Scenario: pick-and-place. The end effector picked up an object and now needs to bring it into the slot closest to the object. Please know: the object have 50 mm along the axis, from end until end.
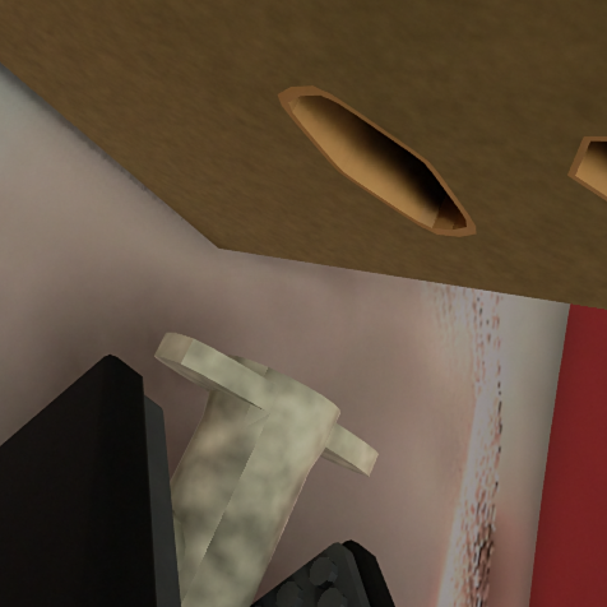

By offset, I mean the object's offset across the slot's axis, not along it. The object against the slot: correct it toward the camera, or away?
away

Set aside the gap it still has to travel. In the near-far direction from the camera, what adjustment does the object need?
Move it farther from the camera.
